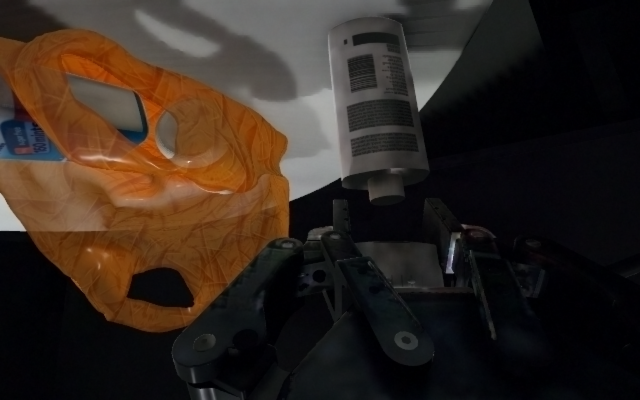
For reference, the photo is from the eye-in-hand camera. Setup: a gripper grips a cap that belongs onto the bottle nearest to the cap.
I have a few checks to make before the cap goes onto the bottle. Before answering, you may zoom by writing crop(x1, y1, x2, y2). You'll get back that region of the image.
crop(310, 160, 460, 310)
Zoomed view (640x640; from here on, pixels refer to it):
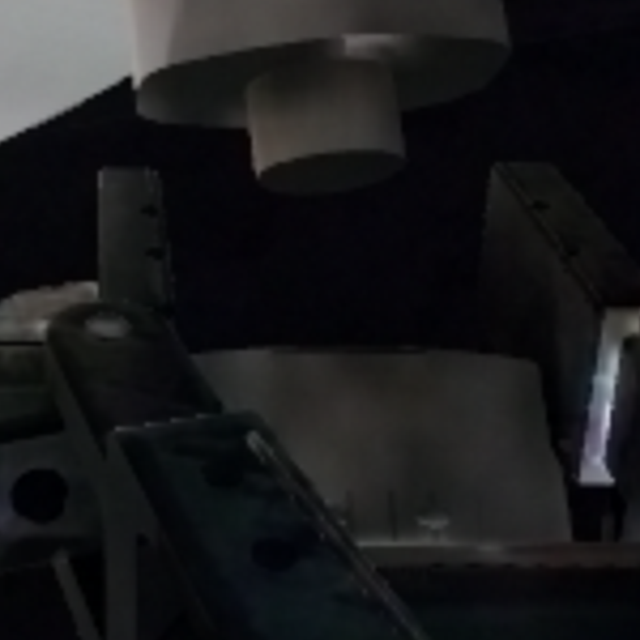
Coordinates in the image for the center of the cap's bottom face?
x=337, y=383
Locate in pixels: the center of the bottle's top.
x=330, y=173
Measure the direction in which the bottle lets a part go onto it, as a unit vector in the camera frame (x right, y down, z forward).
[-0.07, -0.95, 0.30]
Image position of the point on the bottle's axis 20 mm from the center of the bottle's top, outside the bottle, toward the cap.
x=353, y=335
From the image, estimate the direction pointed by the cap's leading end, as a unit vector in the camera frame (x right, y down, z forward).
[0.02, -0.91, 0.42]
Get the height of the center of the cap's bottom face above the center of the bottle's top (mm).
25.3 mm
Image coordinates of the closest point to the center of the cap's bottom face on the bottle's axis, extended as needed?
x=360, y=380
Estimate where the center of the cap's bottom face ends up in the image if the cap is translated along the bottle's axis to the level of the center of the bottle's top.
x=309, y=176
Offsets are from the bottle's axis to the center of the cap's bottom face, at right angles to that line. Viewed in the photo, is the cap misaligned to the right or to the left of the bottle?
Left
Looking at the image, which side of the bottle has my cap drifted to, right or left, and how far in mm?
Left, 2.6 mm
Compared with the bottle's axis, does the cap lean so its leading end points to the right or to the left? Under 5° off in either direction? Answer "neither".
neither
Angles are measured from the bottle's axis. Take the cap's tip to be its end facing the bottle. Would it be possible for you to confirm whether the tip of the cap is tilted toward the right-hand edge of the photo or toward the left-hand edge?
It is tilted toward the right-hand edge.
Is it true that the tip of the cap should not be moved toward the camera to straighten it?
No
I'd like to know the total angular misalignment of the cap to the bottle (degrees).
9°
